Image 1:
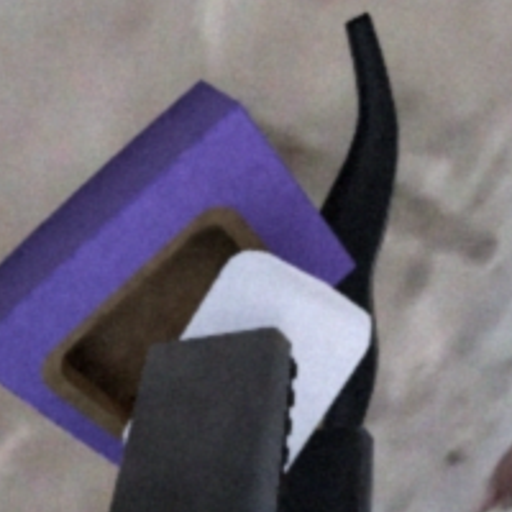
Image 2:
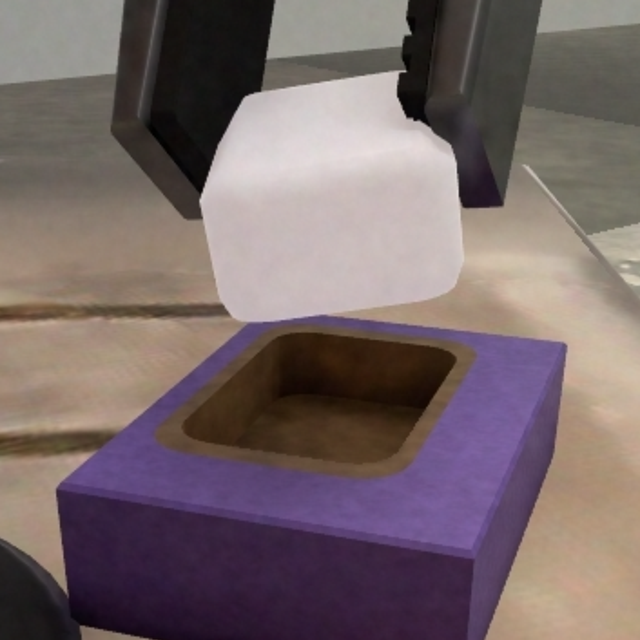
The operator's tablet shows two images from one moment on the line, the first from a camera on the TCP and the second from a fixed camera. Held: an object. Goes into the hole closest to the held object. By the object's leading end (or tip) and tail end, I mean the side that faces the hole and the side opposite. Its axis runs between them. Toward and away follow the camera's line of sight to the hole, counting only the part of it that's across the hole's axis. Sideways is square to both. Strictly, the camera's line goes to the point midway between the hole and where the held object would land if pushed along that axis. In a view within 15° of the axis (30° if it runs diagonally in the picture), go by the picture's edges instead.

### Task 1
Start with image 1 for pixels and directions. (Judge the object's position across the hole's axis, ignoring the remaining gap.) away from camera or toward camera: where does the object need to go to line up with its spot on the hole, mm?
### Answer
away from camera, 3.5 mm
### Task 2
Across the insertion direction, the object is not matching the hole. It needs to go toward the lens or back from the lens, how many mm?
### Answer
Back from the lens, 3.5 mm.
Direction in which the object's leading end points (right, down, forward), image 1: [-0.58, -0.45, 0.68]
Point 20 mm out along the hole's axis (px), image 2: [330, 233]
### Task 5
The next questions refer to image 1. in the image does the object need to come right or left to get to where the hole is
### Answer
left
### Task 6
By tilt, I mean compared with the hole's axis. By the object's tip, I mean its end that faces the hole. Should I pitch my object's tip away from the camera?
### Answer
Yes.
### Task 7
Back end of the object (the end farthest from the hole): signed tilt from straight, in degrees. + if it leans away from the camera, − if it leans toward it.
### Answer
7°
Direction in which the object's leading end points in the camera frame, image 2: [0.15, 0.82, 0.56]
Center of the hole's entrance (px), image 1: [173, 332]
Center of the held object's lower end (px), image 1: [222, 362]
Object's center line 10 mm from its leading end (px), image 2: [331, 170]
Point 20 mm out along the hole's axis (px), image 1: [216, 392]
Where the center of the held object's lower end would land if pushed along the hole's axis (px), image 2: [340, 404]
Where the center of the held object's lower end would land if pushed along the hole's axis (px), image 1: [181, 308]
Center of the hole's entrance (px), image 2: [328, 389]
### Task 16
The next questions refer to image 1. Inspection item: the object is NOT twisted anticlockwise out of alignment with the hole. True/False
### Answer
False
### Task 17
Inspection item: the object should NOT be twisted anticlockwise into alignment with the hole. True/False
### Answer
True
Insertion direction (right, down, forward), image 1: [-0.44, -0.46, 0.77]
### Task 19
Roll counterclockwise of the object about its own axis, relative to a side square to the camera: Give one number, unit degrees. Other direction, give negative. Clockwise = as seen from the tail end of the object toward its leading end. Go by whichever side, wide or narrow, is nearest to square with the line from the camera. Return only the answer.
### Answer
17
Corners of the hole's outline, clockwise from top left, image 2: [167, 436], [284, 328], [464, 350], [386, 469]
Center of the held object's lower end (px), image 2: [343, 256]
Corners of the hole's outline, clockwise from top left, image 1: [49, 366], [215, 214], [288, 300], [138, 435]
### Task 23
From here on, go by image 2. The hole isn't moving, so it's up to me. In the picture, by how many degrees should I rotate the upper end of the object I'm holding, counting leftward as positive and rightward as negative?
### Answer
-9°
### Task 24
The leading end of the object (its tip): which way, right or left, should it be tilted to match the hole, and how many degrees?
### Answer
Left, 9°
